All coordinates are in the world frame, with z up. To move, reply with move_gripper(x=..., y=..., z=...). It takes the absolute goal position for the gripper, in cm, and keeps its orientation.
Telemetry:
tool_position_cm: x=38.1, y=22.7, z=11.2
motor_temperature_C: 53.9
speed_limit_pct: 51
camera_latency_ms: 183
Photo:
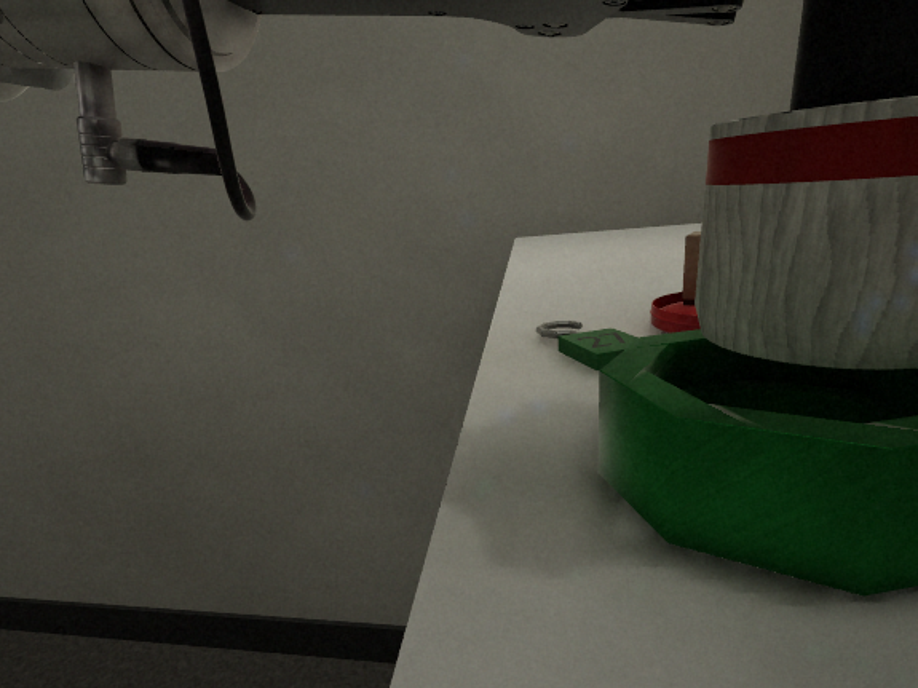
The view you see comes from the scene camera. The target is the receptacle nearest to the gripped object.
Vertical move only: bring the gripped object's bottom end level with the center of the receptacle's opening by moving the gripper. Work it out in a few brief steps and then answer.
Now at x=38.1, y=22.7, z=11.2
Move by x=0.0, y=0.0, z=-0.5
x: 38.1 + 0.0 = 38.1
y: 22.7 + 0.0 = 22.7
z: 11.2 - 0.5 = 10.7
So: move_gripper(x=38.1, y=22.7, z=10.7)
